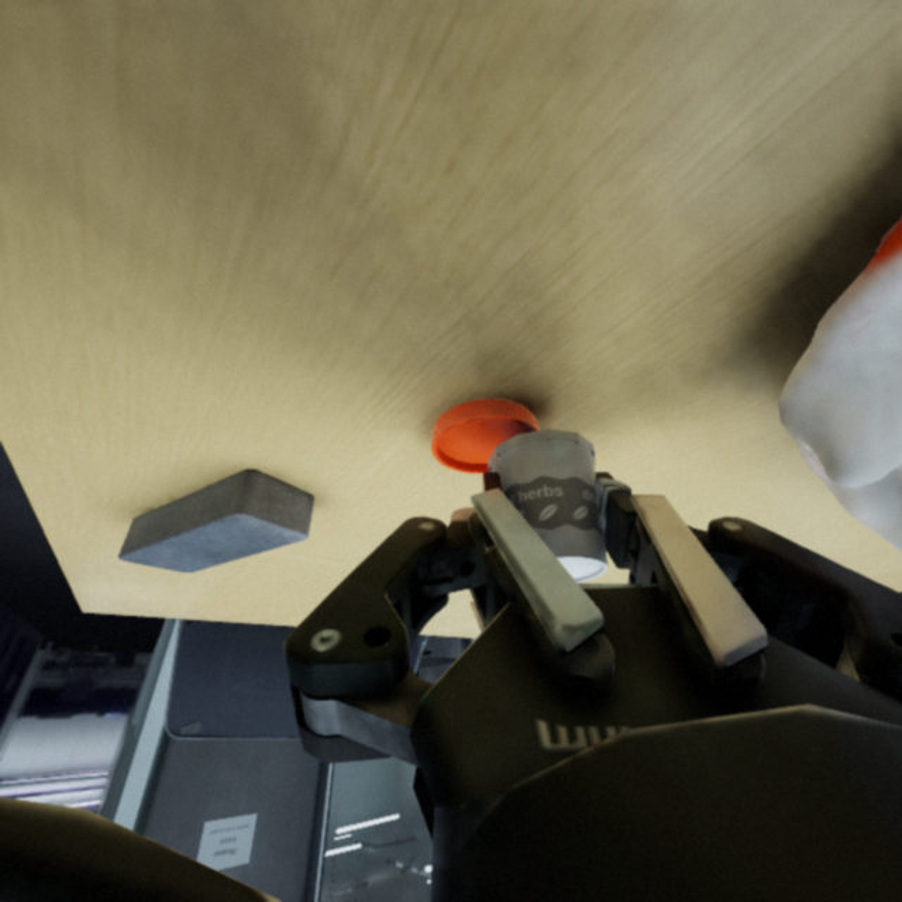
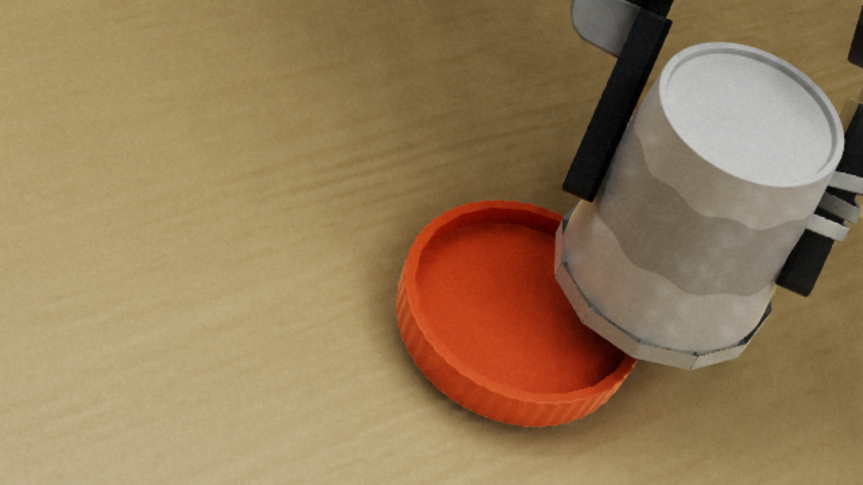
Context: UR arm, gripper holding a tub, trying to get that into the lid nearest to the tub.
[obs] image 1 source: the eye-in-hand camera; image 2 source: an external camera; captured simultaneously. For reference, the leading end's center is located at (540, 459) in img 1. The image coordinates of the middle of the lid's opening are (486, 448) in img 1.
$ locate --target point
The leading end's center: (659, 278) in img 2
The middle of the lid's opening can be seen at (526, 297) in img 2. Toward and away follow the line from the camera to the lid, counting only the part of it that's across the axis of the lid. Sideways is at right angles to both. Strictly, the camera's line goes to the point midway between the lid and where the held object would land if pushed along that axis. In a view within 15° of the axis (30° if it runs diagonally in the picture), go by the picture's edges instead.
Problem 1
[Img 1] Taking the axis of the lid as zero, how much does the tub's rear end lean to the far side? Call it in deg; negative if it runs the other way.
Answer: -2
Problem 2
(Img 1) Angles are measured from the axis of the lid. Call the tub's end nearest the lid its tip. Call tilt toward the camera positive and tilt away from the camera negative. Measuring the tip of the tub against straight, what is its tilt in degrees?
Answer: -2°
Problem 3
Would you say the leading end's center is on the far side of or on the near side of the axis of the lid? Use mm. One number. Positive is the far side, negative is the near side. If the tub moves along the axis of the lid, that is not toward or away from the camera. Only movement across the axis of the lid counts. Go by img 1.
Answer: -5.5
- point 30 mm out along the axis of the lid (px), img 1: (490, 507)
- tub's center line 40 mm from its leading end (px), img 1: (553, 548)
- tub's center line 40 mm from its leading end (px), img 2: (733, 146)
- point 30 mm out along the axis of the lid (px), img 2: (574, 206)
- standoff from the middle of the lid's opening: 12.2 mm
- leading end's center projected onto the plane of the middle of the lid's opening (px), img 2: (638, 313)
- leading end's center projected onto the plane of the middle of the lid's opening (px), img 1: (536, 436)
